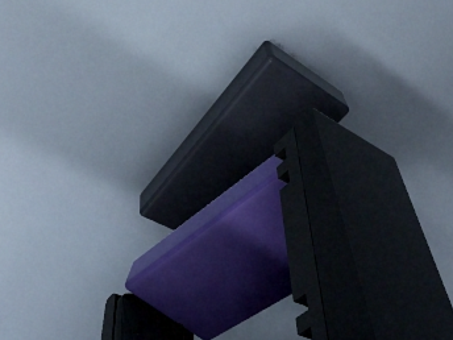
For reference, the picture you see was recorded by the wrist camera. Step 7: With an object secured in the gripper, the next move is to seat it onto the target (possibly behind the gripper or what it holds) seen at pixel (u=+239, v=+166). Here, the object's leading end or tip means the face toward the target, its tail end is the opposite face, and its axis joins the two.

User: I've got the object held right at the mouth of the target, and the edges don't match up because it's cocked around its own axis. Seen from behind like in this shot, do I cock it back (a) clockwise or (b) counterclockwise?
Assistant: b
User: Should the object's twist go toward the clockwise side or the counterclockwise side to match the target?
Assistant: counterclockwise
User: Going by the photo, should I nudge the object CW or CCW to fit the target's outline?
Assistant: Nudge it 6° CCW.
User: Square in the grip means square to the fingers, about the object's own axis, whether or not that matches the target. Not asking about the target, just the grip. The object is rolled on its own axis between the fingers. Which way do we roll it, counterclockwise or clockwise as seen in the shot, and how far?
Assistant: Counterclockwise, 6°
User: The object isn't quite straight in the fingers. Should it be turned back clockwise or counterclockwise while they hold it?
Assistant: It should be turned back counterclockwise, 6 degrees.
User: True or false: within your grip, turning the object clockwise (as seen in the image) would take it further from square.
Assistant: True
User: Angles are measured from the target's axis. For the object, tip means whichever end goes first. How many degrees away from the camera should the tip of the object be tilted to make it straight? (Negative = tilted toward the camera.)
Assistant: -3°
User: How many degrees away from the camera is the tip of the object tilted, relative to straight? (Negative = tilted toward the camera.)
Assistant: 3°
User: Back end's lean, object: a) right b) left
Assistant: b
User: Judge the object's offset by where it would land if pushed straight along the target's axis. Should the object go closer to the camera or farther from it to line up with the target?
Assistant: Farther
